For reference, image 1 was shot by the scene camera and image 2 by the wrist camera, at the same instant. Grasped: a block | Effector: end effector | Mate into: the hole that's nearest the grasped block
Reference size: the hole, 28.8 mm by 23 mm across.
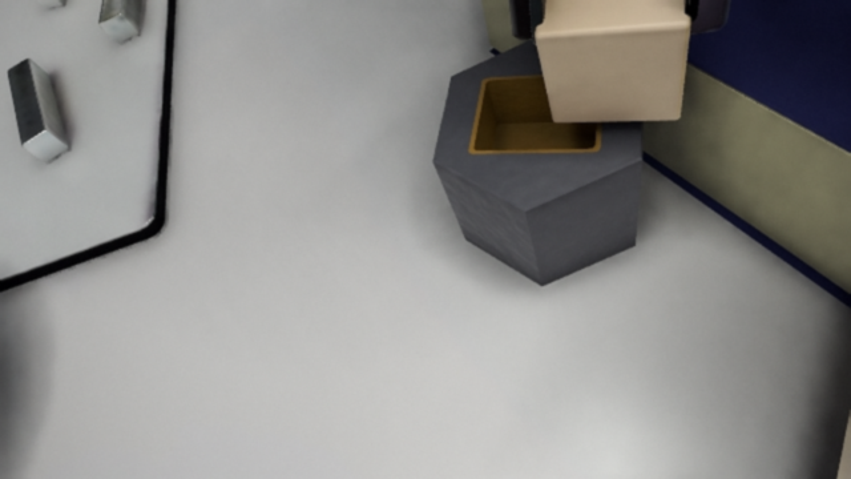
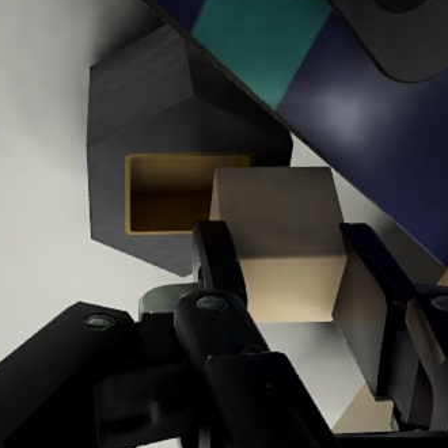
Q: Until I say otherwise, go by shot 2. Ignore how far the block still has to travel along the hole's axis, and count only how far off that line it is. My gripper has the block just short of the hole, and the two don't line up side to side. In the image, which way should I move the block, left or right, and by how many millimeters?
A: Left, 18.5 mm
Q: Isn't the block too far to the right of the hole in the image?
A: Yes
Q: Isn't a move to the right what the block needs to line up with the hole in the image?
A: No
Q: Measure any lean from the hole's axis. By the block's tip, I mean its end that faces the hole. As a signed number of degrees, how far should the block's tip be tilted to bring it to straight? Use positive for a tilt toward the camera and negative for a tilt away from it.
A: -6°
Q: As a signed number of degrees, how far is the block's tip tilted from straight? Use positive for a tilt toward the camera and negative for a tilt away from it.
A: +6°
